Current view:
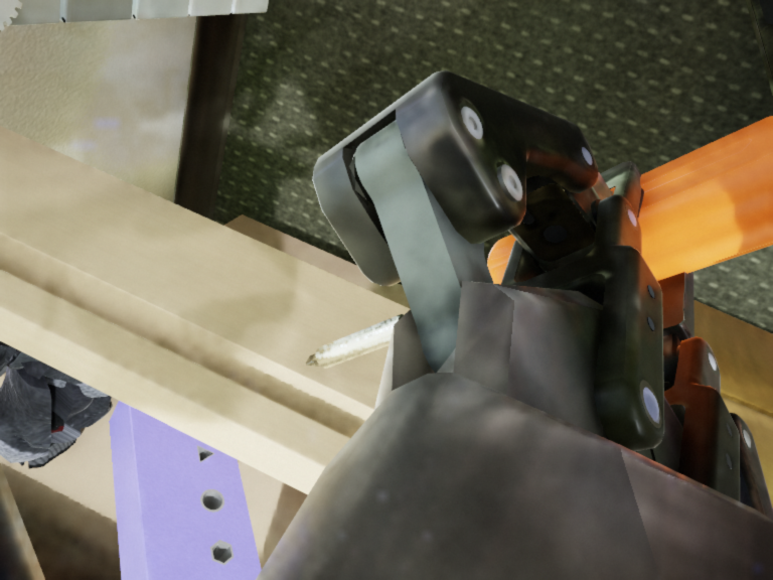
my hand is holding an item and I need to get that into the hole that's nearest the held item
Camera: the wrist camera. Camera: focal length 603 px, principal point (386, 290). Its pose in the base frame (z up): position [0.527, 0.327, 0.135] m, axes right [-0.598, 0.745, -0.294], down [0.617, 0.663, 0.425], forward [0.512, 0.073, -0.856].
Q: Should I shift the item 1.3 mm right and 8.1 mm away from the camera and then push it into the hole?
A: No. Tilt the item's rear end 22 deg left and 11 deg away from the camera, pivoting on its leading end. Then make that move, and push it straight in.
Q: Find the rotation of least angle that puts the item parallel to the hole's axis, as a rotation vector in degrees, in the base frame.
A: [1, -10, 23]
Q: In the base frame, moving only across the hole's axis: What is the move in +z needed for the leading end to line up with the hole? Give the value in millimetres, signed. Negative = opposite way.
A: -8.1
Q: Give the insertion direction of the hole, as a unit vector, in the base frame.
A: [0.99, 0.11, 0.00]
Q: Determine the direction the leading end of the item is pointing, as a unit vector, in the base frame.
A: [0.95, -0.28, -0.17]
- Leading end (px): (306, 364)
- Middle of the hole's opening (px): (212, 500)
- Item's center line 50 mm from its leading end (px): (390, 331)
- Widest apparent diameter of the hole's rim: 20 px
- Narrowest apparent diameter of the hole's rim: 18 px
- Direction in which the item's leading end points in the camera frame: [-0.72, 0.33, 0.61]
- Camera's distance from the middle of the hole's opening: 36.6 cm
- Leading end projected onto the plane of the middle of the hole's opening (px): (202, 510)
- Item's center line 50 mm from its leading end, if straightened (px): (363, 284)
